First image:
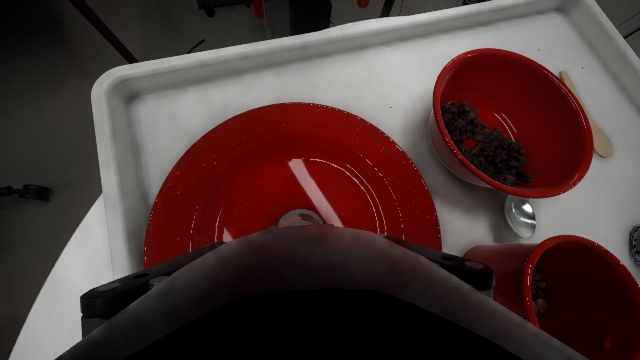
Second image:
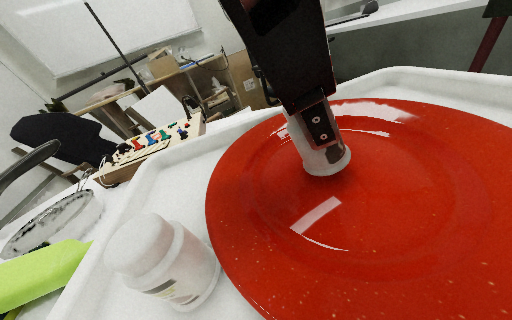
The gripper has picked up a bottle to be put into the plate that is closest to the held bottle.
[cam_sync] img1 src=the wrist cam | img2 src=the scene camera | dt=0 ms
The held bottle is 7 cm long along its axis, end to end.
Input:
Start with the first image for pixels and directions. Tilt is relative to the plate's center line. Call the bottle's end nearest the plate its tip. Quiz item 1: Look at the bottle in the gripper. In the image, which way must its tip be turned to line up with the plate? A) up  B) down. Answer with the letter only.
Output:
B

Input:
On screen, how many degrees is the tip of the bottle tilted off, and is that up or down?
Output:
16°, up

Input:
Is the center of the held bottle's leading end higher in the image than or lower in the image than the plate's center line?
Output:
lower

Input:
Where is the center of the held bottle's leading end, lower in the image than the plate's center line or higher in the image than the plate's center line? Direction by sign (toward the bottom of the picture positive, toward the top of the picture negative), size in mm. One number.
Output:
3.5

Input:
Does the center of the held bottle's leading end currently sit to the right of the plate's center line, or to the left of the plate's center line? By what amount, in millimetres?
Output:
left, 2.0 mm

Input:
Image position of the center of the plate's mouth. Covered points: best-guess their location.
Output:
[302, 230]

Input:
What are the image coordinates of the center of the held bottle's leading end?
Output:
[300, 233]

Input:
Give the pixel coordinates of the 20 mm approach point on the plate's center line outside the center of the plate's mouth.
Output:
[303, 228]

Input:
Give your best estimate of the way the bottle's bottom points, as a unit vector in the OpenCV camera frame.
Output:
[-0.10, 0.00, 1.00]

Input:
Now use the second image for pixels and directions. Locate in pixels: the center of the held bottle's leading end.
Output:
[325, 159]

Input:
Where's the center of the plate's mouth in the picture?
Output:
[329, 164]

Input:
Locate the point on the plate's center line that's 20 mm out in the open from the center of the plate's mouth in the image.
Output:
[329, 148]

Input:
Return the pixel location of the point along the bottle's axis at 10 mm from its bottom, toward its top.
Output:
[322, 152]

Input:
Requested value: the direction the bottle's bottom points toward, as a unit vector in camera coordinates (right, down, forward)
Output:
[0.53, 0.68, 0.51]

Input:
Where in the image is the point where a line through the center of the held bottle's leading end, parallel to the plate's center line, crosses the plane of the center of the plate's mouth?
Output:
[325, 163]

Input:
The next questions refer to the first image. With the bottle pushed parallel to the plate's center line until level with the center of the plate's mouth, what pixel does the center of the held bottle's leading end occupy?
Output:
[300, 234]
